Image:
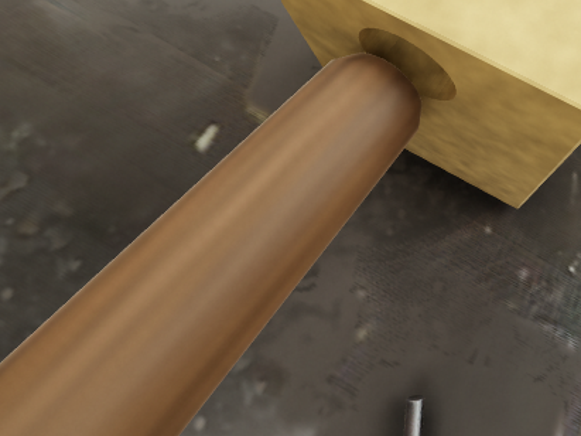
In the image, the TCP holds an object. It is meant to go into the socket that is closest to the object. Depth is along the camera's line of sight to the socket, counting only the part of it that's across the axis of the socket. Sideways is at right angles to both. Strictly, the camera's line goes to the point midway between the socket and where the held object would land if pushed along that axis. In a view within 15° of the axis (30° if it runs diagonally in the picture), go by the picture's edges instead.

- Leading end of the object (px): (389, 82)
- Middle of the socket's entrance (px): (407, 67)
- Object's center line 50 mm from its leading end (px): (142, 348)
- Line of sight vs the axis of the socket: 70°
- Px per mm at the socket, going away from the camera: 1.7
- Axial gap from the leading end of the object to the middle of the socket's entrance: 0.0033 m
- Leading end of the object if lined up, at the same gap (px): (398, 79)
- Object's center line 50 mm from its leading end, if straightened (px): (185, 351)
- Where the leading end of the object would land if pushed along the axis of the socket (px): (398, 70)
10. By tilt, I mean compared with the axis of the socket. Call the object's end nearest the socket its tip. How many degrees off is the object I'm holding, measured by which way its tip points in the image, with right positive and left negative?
5°
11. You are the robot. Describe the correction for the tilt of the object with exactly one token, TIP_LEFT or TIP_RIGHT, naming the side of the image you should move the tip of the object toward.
TIP_LEFT
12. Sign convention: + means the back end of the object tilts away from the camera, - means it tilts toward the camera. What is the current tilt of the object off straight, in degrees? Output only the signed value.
-7
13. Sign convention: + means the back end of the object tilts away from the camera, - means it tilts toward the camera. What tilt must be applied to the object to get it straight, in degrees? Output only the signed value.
+7
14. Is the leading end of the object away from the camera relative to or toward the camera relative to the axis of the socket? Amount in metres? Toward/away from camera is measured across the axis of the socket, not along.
Away, 0.0049 m
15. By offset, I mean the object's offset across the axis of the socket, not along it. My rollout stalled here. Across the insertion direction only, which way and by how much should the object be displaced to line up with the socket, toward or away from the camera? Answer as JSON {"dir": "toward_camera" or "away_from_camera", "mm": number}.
{"dir": "toward_camera", "mm": 4.9}
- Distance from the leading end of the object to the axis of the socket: 0.0050 m
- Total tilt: 9°
